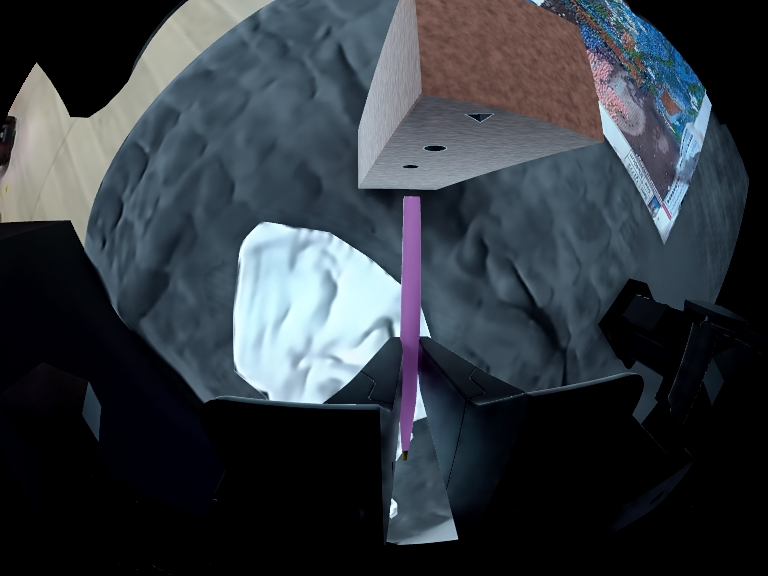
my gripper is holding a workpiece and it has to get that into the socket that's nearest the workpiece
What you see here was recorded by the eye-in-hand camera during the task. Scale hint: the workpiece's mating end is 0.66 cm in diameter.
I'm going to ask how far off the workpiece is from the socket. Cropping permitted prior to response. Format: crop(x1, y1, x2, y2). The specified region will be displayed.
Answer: crop(280, 110, 470, 300)
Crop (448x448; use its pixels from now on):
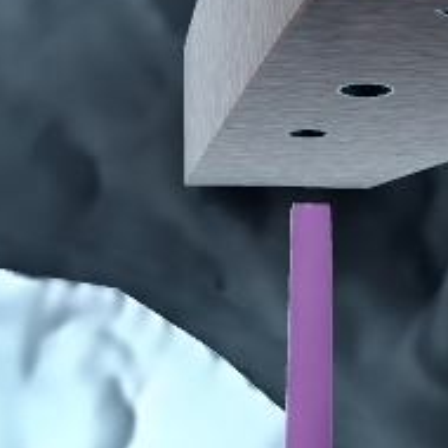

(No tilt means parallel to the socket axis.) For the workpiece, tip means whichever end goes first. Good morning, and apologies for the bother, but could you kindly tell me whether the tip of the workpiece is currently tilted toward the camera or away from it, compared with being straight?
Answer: Toward

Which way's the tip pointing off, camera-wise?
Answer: Toward the camera.

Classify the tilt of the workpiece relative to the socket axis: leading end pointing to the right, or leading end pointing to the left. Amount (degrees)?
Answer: 1° right

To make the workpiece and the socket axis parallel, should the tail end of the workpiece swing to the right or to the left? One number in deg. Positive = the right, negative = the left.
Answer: 1

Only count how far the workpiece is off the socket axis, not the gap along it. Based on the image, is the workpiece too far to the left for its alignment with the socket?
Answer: Yes

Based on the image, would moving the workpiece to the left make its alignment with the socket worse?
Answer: Yes

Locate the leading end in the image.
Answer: (310, 203)

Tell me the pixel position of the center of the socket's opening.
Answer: (365, 90)

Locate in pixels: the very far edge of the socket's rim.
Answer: (364, 97)

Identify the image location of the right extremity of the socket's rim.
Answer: (391, 90)

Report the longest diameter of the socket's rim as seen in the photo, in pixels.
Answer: 51

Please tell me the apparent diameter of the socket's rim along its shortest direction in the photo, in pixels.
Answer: 14

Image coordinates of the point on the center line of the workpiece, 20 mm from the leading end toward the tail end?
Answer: (310, 347)

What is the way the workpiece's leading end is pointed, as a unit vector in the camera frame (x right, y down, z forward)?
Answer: [-0.01, -0.95, -0.31]

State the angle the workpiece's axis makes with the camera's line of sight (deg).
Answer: 90

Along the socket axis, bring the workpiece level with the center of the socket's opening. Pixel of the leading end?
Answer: (308, 87)

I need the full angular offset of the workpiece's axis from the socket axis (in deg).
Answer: 6
